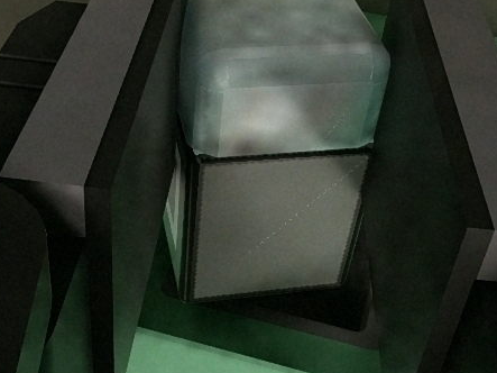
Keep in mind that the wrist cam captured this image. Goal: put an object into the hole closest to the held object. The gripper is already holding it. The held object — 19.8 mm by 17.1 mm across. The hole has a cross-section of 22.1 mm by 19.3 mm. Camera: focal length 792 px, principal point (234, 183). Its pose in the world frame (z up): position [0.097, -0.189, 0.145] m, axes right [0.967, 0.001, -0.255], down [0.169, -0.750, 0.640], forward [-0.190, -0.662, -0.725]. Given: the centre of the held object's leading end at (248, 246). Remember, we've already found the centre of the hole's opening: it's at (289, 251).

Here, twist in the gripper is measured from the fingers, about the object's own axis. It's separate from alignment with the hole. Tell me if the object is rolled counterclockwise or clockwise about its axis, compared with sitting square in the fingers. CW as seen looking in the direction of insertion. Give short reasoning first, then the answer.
Across its leading end, its midline runs from (168, 254) to (325, 239)
Square in the fingers, that would run from (168, 237) to (329, 256)
So it's rolled about 16° counterclockwise
Answer: counterclockwise

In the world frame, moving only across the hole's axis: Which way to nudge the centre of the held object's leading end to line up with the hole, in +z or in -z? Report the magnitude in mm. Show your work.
Move right ≈ 5.1 mm, along [0.99, -0.06, -0.13]
Move away from the camera ≈ 1.9 mm, along [-0.13, 0.01, -0.99]
z: 5.1 × -0.13 + 1.9 × -0.99 = -2.5 mm
Answer: 2.5 mm -z

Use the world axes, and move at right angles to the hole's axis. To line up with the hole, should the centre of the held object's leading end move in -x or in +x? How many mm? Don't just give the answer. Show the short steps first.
Move right ≈ 5.1 mm, along [0.99, -0.06, -0.13]
Move away from the camera ≈ 1.9 mm, along [-0.13, 0.01, -0.99]
x: 5.1 × 0.99 + 1.9 × -0.13 = 4.8 mm
Answer: 4.8 mm +x

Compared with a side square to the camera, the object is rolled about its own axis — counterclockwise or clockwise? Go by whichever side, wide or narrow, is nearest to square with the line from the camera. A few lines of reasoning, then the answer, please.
Across its leading end, its midline runs from (168, 254) to (325, 239)
Square to the camera, that would run from (169, 235) to (329, 258)
So it's rolled about 19° counterclockwise
Answer: counterclockwise

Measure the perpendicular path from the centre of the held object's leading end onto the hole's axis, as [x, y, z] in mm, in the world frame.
[4.8, -0.3, -2.5]

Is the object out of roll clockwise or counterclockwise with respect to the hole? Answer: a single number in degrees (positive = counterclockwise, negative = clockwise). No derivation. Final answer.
28

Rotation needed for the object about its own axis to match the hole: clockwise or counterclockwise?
clockwise

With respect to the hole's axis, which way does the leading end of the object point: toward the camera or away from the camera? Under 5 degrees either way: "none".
none

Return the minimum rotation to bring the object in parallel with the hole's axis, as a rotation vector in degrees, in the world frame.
[1, 0, 1]

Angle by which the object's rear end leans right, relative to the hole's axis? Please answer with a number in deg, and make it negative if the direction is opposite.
1

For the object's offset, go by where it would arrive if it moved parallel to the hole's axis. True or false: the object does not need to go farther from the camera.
False
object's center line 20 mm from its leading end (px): (267, 115)
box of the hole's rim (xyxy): [181, 182, 387, 333]
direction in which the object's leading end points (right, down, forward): [-0.09, 0.75, 0.66]
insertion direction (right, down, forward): [-0.06, 0.74, 0.67]
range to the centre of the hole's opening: 10.0 cm
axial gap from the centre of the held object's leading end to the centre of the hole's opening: 1.9 mm
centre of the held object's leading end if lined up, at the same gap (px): (291, 241)
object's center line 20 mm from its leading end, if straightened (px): (262, 117)
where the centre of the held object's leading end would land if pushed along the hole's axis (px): (247, 257)
